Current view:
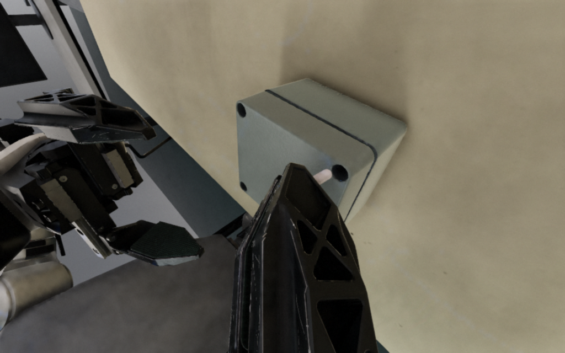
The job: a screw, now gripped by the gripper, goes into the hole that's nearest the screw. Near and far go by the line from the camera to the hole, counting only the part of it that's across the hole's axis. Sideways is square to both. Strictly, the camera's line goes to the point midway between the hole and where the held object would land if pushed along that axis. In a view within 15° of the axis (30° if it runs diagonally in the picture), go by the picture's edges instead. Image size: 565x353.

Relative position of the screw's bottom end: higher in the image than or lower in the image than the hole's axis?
Higher
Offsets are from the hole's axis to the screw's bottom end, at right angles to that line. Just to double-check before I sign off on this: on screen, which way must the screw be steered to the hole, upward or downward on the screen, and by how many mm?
Downward, 2.7 mm
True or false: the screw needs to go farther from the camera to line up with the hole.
True
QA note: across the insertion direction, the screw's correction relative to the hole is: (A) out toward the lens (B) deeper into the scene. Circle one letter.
B
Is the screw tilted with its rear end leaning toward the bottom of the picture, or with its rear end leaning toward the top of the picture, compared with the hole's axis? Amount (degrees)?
5° up
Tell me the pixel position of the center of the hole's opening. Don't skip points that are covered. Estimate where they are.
(339, 173)
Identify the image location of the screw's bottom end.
(328, 173)
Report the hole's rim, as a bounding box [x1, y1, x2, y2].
[331, 164, 347, 181]
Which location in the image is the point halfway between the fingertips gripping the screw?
(288, 171)
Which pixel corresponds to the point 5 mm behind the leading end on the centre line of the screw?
(320, 178)
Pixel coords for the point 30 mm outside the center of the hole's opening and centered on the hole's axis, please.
(292, 210)
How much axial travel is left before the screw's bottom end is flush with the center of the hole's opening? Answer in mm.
9.2 mm
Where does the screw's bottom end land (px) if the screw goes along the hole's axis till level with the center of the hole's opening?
(341, 163)
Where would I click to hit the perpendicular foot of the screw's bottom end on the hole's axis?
(326, 183)
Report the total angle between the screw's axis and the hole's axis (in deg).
5
